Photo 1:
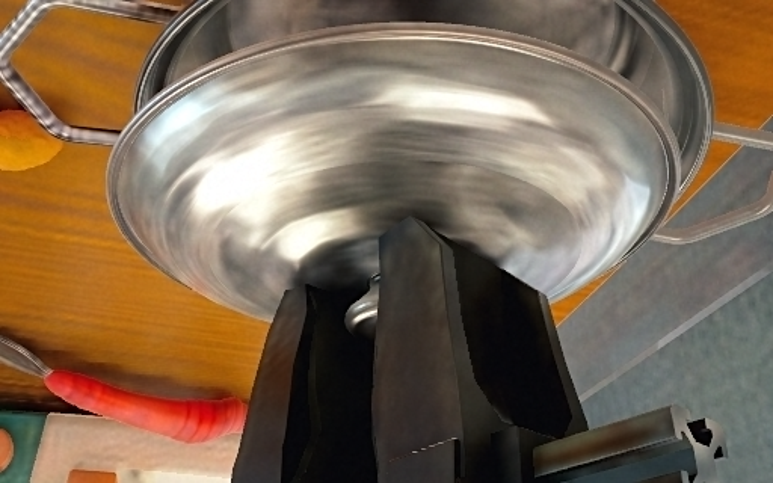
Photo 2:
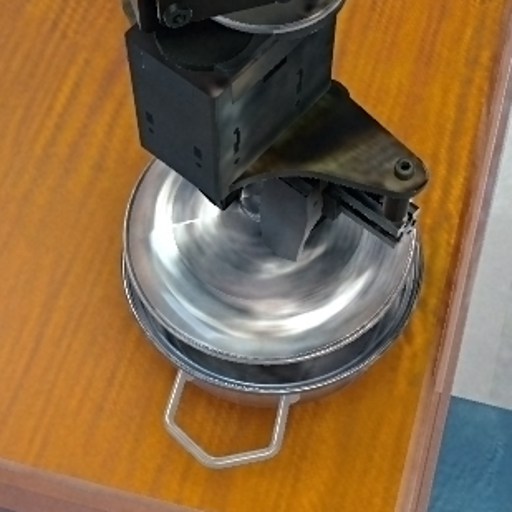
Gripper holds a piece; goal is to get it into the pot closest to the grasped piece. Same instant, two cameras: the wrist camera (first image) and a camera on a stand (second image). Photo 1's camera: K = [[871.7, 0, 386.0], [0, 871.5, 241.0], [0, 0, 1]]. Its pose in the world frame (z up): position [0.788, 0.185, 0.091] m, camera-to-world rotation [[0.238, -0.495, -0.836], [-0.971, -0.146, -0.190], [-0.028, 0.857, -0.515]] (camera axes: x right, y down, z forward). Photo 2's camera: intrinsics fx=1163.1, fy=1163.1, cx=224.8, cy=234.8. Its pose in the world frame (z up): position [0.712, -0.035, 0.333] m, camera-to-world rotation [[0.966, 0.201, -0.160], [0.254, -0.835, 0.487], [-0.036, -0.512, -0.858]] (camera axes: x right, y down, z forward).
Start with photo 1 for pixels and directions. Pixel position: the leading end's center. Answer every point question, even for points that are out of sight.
[395, 203]
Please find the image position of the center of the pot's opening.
[419, 163]
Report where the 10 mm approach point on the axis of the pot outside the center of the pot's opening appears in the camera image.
[418, 210]
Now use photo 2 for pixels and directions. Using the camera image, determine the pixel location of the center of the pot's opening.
[271, 254]
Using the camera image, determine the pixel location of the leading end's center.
[271, 230]
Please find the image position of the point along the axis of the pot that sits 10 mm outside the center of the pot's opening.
[271, 239]
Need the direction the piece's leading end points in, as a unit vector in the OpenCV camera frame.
[0.09, 0.47, 0.88]
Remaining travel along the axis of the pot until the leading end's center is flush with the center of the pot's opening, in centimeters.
0.86 cm
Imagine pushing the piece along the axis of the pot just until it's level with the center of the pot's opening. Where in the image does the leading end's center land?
[271, 243]
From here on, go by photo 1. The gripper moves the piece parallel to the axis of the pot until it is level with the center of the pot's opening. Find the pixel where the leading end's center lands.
[396, 163]
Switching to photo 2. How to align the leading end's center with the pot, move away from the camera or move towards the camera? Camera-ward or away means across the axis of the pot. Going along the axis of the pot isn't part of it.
Towards
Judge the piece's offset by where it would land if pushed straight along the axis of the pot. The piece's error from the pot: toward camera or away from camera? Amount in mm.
Away from camera, 4.1 mm.
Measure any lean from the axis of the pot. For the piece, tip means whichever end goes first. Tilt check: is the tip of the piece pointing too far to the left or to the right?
right
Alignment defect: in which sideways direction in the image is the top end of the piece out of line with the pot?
Left
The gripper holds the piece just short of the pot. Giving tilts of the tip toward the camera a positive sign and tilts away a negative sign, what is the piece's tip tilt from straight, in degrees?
-3°
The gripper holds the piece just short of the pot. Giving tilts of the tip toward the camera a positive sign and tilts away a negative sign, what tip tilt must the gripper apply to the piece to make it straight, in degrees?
+3°
